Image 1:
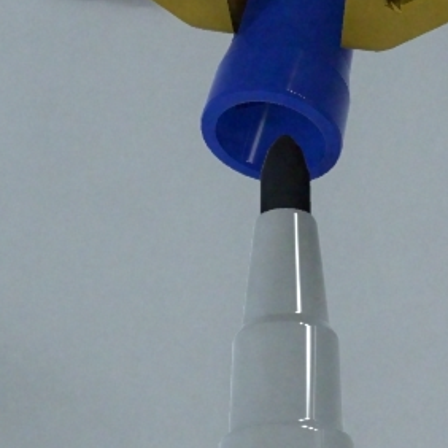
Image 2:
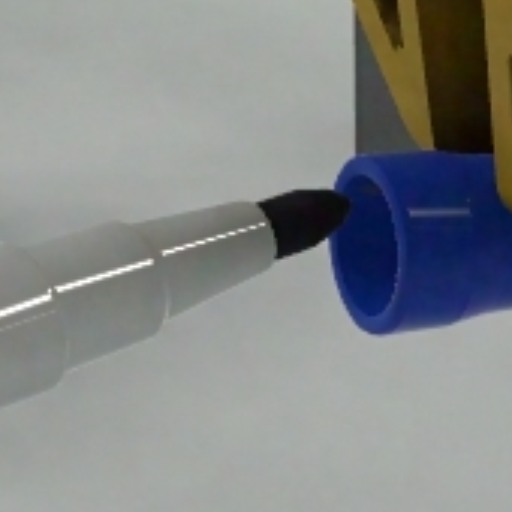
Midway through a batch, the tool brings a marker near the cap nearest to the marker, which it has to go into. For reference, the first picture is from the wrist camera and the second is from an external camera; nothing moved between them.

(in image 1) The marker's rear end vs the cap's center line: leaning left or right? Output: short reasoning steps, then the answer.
Leading end at (284, 137)
20 mm back along its center line: (286, 341)
If it were straight, that would be at (239, 323)
The difference has a component of 50.3 px right
At about 11.71 px/mm, that's 50.3 / 11.71 = 4.3 mm
Its rear end leans asin(4.3 / 20) = 12° that way, so its leading end points left
So: Right
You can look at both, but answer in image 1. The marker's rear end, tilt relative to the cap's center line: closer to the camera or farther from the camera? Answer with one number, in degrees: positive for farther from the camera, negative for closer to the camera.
6
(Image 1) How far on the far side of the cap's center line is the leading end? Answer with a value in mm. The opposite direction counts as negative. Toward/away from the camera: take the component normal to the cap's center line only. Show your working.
Image 1: leading end at (284, 137), cap at (269, 140)
Image 2: leading end at (347, 203), cap at (365, 245)
Let g be the gap along the axis, d the offset away from image 1's camera, and s the offset to the right in image 1
s ≈ 1.3 mm
In image 1 it looks -0.7 mm out along the axis: 0.79 g + 0.61 d = -0.7
In image 2 it looks -3.3 mm across the axis (down is positive): 0.86 d + 0.5 s = -3.3
Solving: g = 2.7 mm, d = -4.6 mm
So: -4.6
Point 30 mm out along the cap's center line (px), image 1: (200, 417)
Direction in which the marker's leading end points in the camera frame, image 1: [0.01, -0.95, 0.32]
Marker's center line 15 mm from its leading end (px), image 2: (184, 260)
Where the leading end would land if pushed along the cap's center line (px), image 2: (379, 199)
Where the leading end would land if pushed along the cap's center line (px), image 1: (290, 114)
